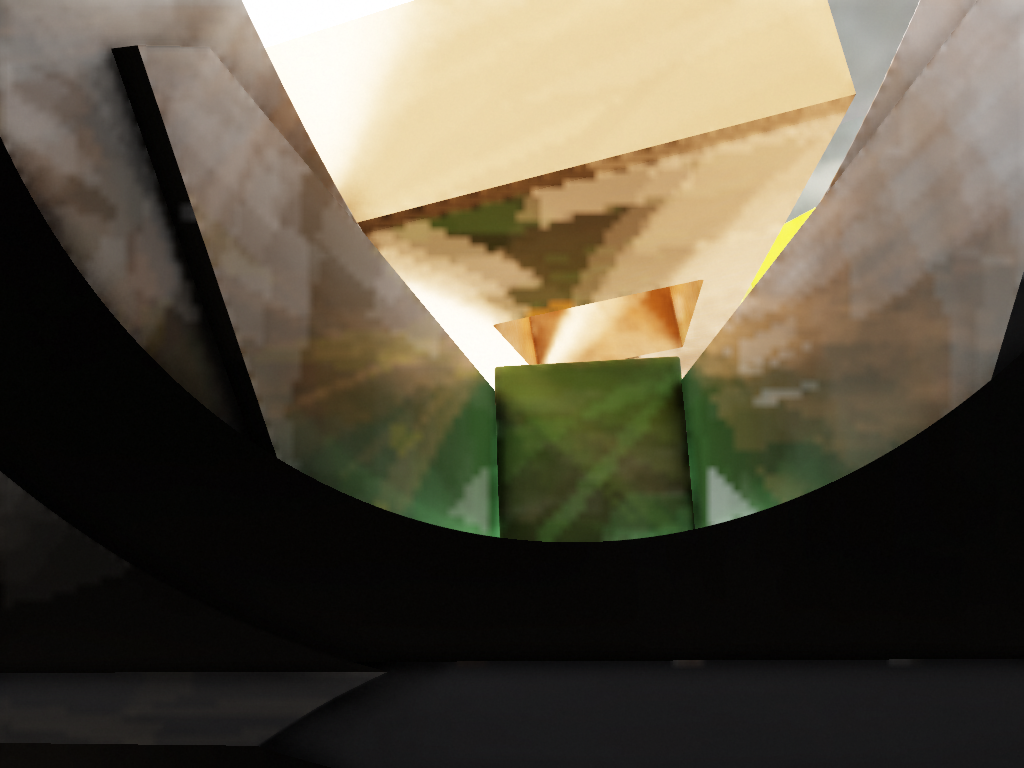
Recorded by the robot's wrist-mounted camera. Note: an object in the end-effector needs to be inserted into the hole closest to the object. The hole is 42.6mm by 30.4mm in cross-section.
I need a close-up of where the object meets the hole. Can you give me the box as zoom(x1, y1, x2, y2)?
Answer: zoom(330, 140, 830, 640)
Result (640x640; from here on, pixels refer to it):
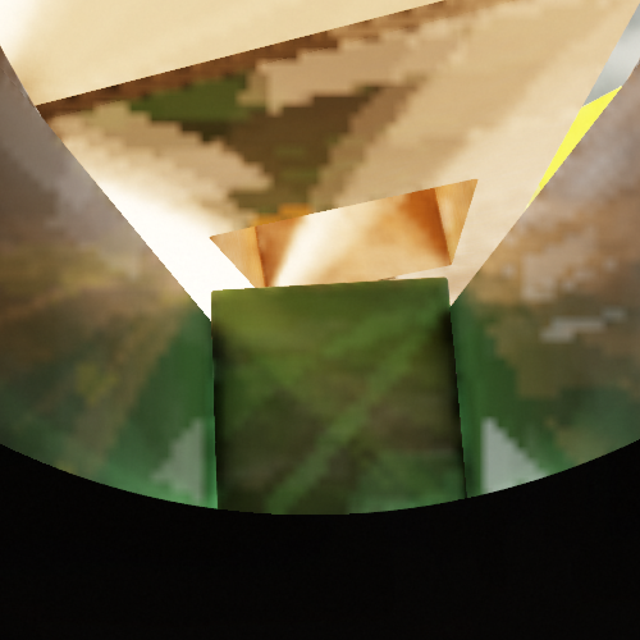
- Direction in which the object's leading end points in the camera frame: [-0.04, -0.98, 0.17]

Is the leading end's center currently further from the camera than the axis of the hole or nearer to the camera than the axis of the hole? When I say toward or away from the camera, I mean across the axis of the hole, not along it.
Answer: Nearer

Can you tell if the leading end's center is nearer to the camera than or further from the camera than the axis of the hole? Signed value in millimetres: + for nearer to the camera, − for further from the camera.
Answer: 4.0
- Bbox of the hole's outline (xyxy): [207, 177, 478, 301]
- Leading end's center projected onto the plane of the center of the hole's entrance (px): (314, 252)

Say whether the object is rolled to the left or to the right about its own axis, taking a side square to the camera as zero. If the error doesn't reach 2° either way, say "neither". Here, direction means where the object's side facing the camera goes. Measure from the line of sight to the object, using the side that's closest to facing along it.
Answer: neither
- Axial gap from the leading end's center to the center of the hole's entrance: 8.1 mm
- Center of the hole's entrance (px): (350, 253)

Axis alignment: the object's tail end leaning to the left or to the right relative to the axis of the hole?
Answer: Left

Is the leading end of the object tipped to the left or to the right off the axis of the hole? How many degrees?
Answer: 7° right
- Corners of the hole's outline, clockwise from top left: (207, 236), (478, 177), (451, 265), (267, 301)
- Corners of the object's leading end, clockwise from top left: (209, 289), (448, 275), (408, 327), (242, 335)
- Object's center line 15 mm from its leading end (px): (332, 426)

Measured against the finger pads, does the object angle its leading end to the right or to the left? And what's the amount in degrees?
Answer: 0°

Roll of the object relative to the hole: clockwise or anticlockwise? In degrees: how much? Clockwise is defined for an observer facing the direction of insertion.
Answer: 6° clockwise

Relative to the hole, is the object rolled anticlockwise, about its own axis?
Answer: No
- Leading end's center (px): (325, 311)
